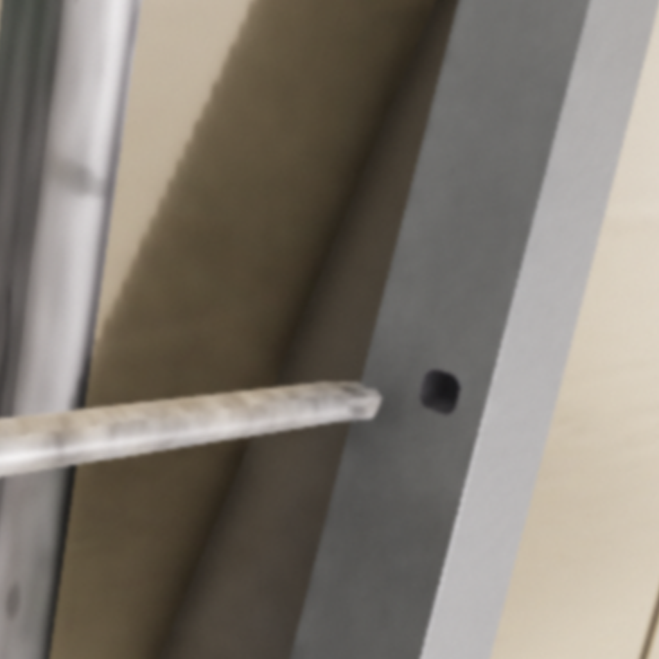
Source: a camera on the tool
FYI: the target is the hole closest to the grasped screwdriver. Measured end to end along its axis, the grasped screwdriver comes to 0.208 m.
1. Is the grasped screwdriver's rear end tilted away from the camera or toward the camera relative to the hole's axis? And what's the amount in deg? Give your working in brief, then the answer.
If it were straight, the grasped screwdriver would be seen about 27° from end-on
It's seen about 26° from end-on
Its rear end leans 27 - 26 = 1° toward the camera, so its leading end points away from the camera
Answer: Toward, 1 degree

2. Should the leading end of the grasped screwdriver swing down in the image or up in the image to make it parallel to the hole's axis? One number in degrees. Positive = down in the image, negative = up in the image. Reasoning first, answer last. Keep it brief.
Leading end at (377, 399)
50 mm back along its center line: (197, 422)
If it were straight, that would be at (192, 417)
The difference has a component of 5.4 px down in the image
At about 8.41 px/mm, that's 5.4 / 8.41 = 0.6 mm
Its rear end leans asin(0.6 / 50) = 1° that way, so its leading end points up in the image
Answer: 1

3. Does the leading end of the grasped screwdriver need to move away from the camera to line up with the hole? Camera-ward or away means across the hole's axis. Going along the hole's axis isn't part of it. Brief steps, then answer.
Leading end at (377, 399), hole at (439, 391)
Gap along the axis ≈ 11.8 mm
Pushed straight in, it lands at (412, 395)
Its miss has a component of 27.3 px away from the camera
Scale that way ≈ 6.01 px/mm
Offset = 27.3 / 6.01 = 4.5 mm
Answer: No

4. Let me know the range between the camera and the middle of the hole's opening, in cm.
24.1 cm
